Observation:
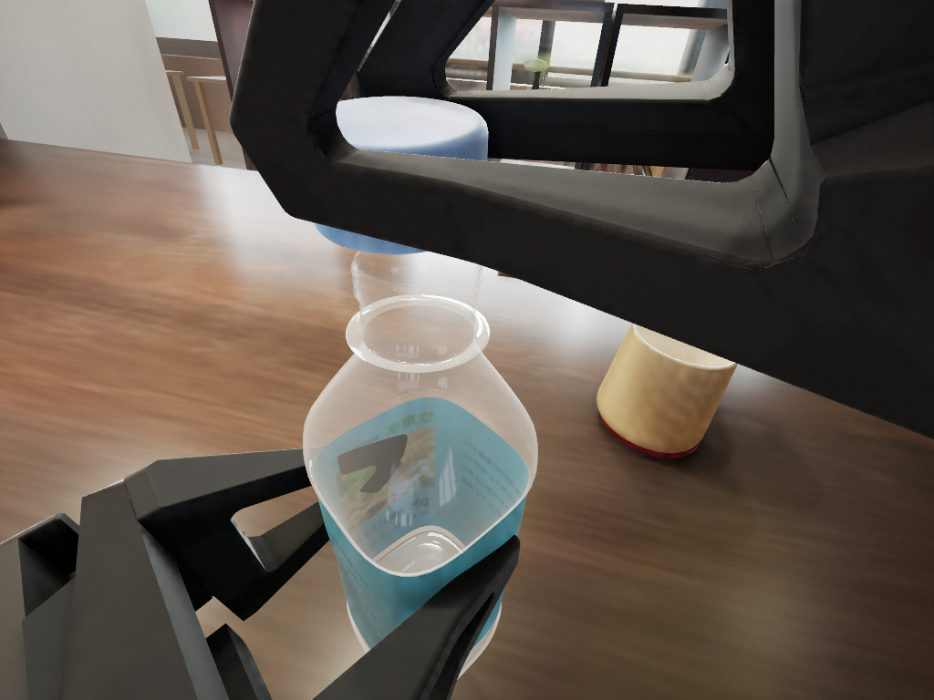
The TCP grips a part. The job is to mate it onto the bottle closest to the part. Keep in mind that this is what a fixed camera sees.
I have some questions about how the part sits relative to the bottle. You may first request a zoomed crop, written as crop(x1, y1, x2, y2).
crop(160, 80, 450, 370)
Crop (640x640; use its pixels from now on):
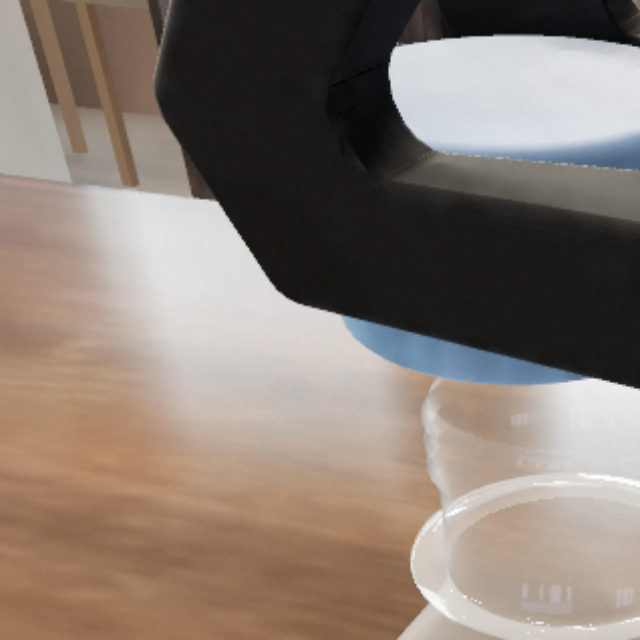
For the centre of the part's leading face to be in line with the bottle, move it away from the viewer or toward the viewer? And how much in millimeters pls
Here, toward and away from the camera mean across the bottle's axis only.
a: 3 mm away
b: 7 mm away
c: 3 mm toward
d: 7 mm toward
a
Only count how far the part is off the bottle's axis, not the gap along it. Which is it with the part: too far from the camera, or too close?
Too close to the camera, 3 mm.
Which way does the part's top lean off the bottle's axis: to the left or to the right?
Left
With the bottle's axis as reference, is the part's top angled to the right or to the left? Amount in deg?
3° left
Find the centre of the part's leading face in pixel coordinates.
(532, 292)
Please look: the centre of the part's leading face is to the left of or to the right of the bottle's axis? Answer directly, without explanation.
Left
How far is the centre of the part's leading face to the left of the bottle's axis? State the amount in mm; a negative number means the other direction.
3
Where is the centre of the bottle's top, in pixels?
(571, 397)
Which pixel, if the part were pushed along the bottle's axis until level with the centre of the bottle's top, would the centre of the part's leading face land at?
(535, 410)
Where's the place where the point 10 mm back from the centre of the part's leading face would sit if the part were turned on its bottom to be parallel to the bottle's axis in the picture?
(528, 161)
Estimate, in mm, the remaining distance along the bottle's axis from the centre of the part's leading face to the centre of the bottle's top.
10 mm
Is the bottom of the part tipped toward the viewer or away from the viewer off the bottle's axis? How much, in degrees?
9° away
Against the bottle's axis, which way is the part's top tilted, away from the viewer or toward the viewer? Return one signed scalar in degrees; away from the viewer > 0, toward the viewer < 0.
-9
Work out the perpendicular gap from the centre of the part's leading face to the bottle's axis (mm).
4
